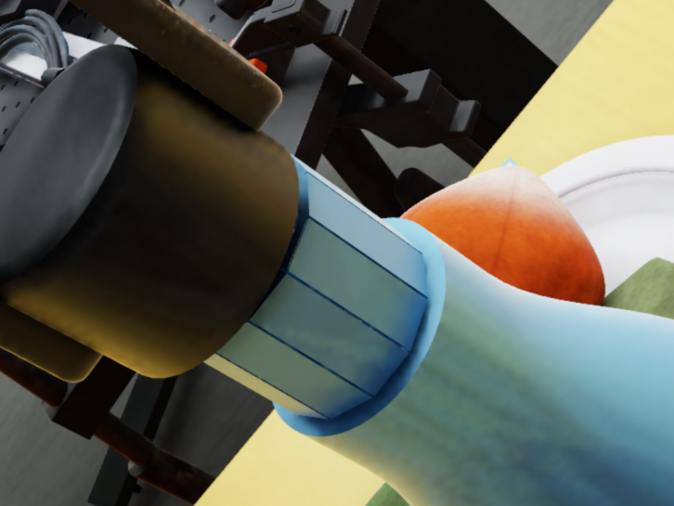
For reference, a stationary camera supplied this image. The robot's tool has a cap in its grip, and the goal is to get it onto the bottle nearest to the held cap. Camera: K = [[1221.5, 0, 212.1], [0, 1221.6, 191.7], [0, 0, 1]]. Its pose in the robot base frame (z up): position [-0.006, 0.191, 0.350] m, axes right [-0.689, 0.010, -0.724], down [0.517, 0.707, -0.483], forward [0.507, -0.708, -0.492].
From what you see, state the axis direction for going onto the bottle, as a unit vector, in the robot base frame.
[0.00, 0.00, -1.00]
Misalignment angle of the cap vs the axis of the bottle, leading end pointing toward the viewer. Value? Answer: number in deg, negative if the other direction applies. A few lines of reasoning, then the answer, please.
If it were straight, the cap would be seen about 59° from end-on
It's seen about 59° from end-on
Its back end leans 59 - 59 = 0°
Final answer: 0
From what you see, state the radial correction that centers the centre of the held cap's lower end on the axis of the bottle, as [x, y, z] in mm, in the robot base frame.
[-1.3, -2.9, 0.0]
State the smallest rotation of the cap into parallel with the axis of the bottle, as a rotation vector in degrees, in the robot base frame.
[0, 0, 0]
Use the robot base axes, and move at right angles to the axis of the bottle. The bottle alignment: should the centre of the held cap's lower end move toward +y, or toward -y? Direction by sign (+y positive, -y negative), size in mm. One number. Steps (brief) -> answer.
Move toward the bottom of the picture ≈ -2.8 mm, along [0.79, 0.62, 0.00]
Move away from the viewer ≈ 1.5 mm, along [0.62, -0.79, 0.00]
y: -2.8 × 0.62 + 1.5 × -0.79 = -2.9 mm
Final answer: -2.9
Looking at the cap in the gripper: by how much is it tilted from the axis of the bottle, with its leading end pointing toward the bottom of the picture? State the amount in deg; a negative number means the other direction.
0
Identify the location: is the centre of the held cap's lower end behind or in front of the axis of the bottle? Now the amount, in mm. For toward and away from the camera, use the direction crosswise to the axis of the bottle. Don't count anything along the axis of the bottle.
in front, 1.5 mm
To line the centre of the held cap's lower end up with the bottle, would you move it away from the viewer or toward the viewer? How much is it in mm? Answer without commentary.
away, 1.5 mm
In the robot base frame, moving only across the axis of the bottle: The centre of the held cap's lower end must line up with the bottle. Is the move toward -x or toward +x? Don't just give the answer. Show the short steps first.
Move toward the bottom of the picture ≈ -2.8 mm, along [0.79, 0.62, 0.00]
Move away from the viewer ≈ 1.5 mm, along [0.62, -0.79, 0.00]
x: -2.8 × 0.79 + 1.5 × 0.62 = -1.3 mm
Final answer: -x
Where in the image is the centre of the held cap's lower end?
(204, 254)
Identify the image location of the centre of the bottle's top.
(228, 245)
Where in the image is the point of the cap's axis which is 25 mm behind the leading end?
(63, 167)
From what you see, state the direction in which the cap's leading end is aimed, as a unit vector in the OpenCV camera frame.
[0.73, 0.48, 0.49]
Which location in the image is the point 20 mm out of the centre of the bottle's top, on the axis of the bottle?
(121, 177)
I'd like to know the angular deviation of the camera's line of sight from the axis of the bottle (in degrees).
59°
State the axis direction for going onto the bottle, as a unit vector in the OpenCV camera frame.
[0.72, 0.48, 0.49]
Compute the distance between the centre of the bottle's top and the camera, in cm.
17.4 cm
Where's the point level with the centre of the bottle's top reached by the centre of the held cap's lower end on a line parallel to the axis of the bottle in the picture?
(222, 265)
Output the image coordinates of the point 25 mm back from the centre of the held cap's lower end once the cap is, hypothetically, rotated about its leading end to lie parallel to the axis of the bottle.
(64, 166)
